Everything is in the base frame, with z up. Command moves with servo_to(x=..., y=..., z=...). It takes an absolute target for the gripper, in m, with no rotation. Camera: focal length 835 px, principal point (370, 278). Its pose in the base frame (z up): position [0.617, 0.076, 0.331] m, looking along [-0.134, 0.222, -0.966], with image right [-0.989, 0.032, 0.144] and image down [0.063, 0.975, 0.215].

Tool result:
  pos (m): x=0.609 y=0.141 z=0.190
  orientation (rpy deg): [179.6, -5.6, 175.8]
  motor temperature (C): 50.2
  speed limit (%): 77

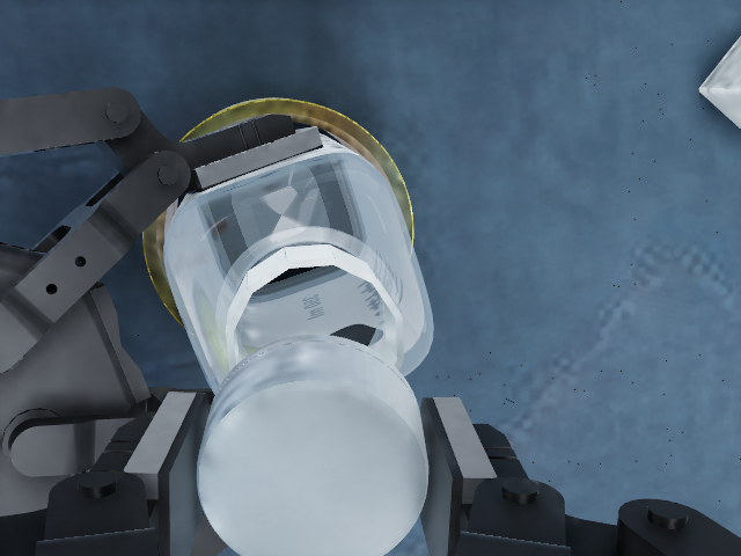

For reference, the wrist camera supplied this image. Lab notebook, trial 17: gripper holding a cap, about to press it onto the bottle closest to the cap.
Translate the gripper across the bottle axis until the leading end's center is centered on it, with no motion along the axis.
servo_to(x=0.608, y=0.125, z=0.190)
